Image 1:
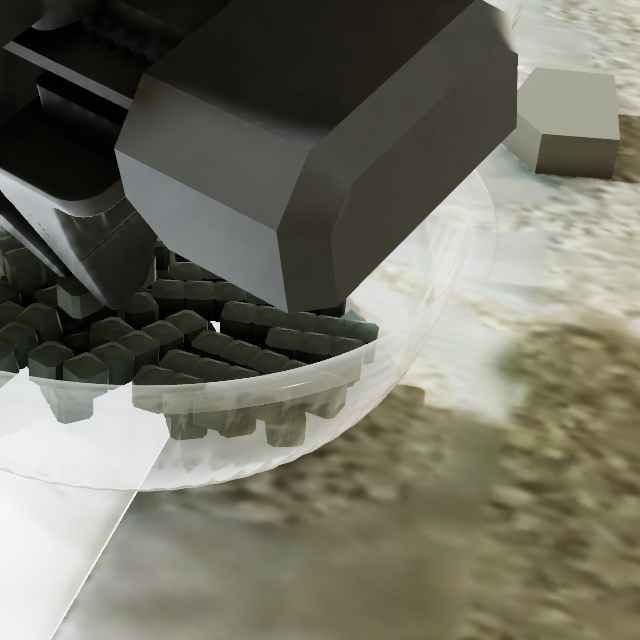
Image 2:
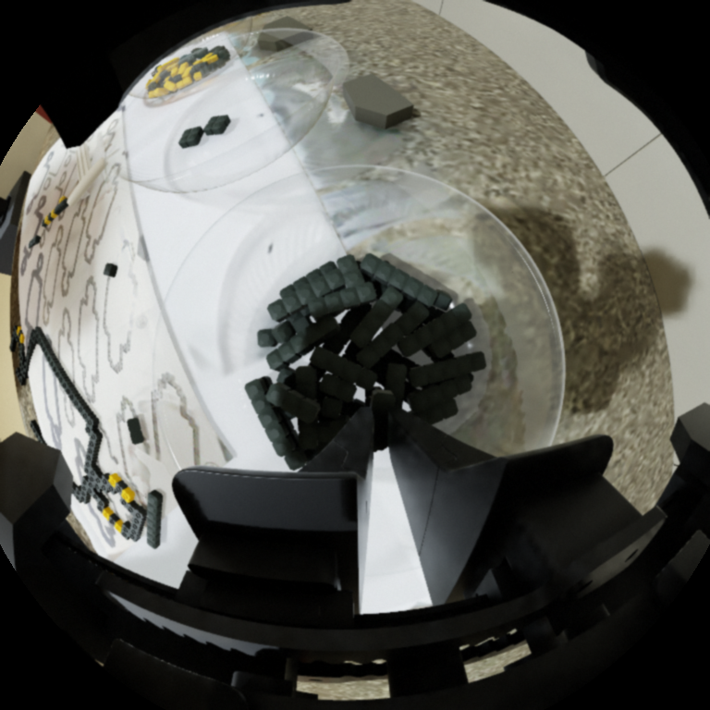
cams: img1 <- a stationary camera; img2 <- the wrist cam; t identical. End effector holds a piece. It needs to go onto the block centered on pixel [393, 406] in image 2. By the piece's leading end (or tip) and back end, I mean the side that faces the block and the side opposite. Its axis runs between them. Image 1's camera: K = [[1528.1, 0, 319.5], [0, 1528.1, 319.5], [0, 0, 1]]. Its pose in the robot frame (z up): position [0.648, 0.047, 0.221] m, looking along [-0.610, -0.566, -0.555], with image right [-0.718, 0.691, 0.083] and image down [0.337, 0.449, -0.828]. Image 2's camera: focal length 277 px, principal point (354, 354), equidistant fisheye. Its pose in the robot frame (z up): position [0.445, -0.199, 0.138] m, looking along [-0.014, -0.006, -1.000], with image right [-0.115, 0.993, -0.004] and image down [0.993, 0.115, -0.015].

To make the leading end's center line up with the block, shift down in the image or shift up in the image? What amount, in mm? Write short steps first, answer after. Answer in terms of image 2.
Leading end at (378, 417), block at (393, 406)
Gap along the axis ≈ 10.9 mm
Pushed straight on, it lands at (376, 412)
Its miss has a component of 5.4 px down in the image
Scale that way ≈ 2.23 px/mm
Offset = 5.4 / 2.23 = 2.4 mm
=> 2.4 mm up
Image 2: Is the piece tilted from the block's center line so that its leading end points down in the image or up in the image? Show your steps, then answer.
Leading end at (378, 417)
10 mm back along its center line: (381, 425)
If it were straight, that would be at (380, 423)
The difference has a component of 2.7 px down in the image
At about 2.64 px/mm, that's 2.7 / 2.64 = 1.0 mm
Its back end leans asin(1.0 / 10) = 6° that way, so its leading end points up in the image
=> up
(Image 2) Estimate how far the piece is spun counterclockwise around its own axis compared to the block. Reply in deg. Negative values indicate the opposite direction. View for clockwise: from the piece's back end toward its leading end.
-2
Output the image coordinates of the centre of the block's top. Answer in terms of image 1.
(137, 339)
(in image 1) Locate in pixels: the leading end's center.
(107, 291)
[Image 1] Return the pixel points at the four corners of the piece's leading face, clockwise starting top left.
(54, 302), (137, 263), (159, 281), (76, 321)
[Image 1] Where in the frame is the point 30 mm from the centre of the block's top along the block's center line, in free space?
(139, 228)
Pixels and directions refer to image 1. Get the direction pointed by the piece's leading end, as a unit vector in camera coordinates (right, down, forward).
[-0.04, 0.77, 0.64]
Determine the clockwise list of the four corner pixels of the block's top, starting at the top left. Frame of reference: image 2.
(388, 362), (408, 365), (396, 448), (377, 446)
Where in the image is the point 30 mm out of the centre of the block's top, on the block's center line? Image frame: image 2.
(404, 421)
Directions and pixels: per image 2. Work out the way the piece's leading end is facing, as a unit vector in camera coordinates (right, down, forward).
[-0.03, -0.09, 1.00]
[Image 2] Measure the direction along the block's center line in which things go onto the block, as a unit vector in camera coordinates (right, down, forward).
[0.00, 0.02, 1.00]
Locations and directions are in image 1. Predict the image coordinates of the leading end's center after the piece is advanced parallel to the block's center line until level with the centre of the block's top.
(107, 330)
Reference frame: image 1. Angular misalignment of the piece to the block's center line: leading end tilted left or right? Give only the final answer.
right
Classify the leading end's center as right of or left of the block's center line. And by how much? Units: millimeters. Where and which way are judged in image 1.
6.9 mm left
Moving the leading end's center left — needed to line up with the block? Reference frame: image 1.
no
